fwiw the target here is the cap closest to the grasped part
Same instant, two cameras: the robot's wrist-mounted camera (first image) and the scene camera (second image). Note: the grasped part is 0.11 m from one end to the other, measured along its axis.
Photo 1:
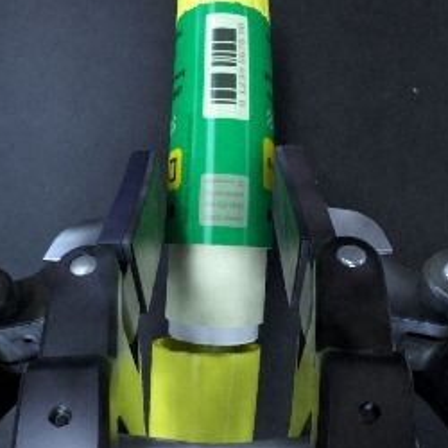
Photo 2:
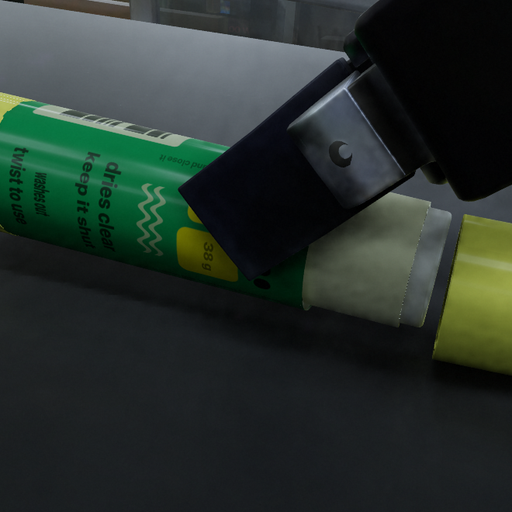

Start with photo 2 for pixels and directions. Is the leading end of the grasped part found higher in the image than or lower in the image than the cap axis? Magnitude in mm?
3 mm higher

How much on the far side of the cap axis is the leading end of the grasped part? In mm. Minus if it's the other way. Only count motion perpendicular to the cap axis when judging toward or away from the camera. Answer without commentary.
1

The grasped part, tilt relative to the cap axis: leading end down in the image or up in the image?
down

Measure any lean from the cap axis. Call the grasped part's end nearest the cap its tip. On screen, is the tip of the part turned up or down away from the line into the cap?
down

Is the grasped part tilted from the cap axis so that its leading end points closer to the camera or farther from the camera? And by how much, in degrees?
0°
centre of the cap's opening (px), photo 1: x=206, y=344
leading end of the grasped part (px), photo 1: x=213, y=336
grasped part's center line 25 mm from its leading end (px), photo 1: x=218, y=247
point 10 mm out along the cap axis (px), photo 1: x=208, y=310
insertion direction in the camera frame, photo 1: [-0.05, 0.98, -0.19]
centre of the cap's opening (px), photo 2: x=447, y=287
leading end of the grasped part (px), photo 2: x=437, y=271
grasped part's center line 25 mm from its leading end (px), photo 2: x=323, y=243
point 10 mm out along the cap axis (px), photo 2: x=400, y=278
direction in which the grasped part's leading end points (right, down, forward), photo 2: [0.96, 0.26, -0.10]
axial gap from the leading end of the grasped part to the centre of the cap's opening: 3 mm
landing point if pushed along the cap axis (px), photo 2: x=450, y=274
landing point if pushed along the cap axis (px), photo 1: x=212, y=346
